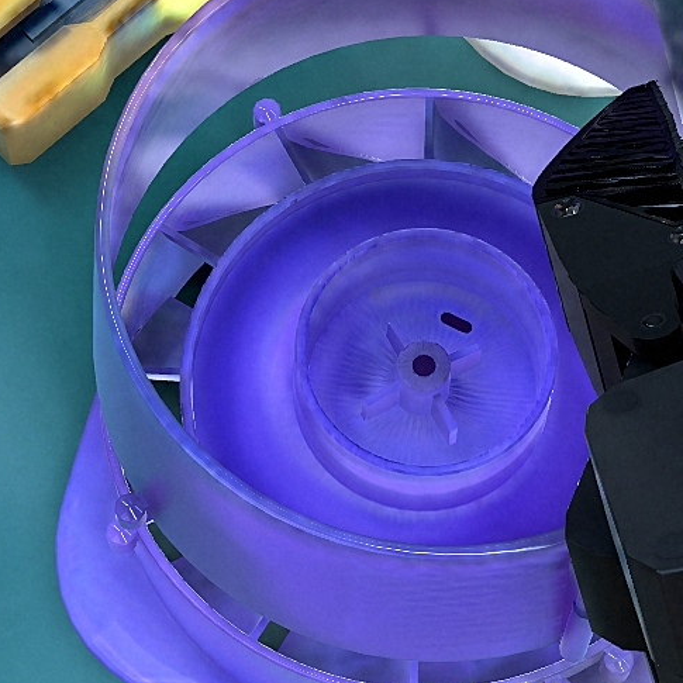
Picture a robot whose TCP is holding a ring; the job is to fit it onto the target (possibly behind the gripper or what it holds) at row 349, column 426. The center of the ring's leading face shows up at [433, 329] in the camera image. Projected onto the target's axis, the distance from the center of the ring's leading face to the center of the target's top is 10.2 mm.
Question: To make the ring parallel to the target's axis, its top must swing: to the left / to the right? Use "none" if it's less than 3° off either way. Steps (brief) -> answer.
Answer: Leading end at [433, 329]
30 mm back along its center line: [440, 266]
If it were straight, that would be at [441, 270]
The difference has a component of 2.4 px to the left
At about 5.73 px/mm, that's 2.4 / 5.73 = 0.4 mm
Its top leans asin(0.4 / 30) = 1° that way, so its leading end points to the right
Final answer: none
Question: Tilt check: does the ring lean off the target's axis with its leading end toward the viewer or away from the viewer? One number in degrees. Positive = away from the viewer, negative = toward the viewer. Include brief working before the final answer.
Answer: If it were straight, the ring would be seen about 20° from end-on
It's seen about 22° from end-on
Its top leans 22 - 20 = 2° away from the viewer, so its leading end points toward the viewer
Final answer: -2
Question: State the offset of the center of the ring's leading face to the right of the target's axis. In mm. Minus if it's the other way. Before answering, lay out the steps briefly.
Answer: Leading end at [433, 329], target at [426, 349]
Gap along the axis ≈ 10.2 mm
Pushed straight on, it lands at [430, 348]
Its miss has a component of 4.2 px to the right
Scale that way ≈ 5.3 px/mm
Offset = 4.2 / 5.3 = 0.8 mm
Final answer: 0.8
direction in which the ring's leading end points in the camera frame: [0.03, 0.36, 0.93]
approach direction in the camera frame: [0.02, 0.34, 0.94]
